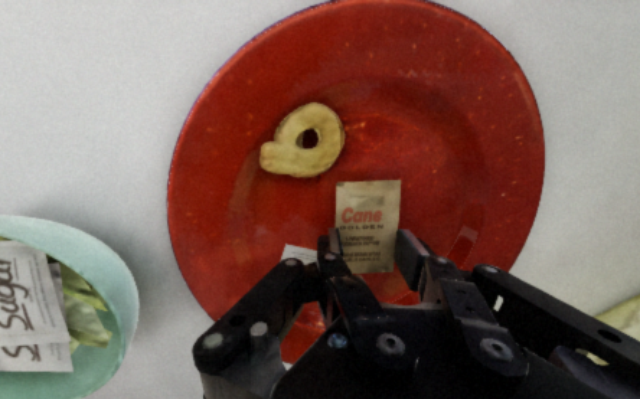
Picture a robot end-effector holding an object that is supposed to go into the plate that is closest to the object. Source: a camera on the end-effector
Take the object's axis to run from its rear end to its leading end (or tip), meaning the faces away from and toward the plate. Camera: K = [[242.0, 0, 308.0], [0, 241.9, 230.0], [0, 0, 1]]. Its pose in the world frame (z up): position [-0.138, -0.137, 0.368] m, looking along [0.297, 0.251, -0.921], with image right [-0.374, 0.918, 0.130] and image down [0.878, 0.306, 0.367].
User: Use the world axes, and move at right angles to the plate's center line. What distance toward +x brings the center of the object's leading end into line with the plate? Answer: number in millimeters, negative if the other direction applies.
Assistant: 6.1
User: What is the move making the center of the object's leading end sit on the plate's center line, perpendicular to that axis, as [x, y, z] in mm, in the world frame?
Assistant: [6.1, 8.3, 0.0]
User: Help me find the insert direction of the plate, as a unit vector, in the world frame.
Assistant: [0.00, 0.00, -1.00]
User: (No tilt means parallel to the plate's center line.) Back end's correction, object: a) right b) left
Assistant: a
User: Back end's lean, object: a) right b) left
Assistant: b
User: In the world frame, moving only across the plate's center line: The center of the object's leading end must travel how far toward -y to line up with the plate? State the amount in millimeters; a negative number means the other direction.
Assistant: -8.3
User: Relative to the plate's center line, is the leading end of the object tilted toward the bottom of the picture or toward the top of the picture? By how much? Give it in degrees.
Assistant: 9° down
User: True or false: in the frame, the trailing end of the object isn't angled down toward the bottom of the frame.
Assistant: True
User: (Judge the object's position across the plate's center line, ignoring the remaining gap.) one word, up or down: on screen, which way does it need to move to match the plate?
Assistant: down
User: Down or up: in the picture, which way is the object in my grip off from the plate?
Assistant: up
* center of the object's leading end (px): (365, 228)
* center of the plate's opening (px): (367, 235)
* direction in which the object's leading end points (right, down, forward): [0.06, -0.23, 0.97]
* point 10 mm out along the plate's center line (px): (372, 240)
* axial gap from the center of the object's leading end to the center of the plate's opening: 9.5 mm
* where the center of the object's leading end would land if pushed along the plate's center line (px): (360, 223)
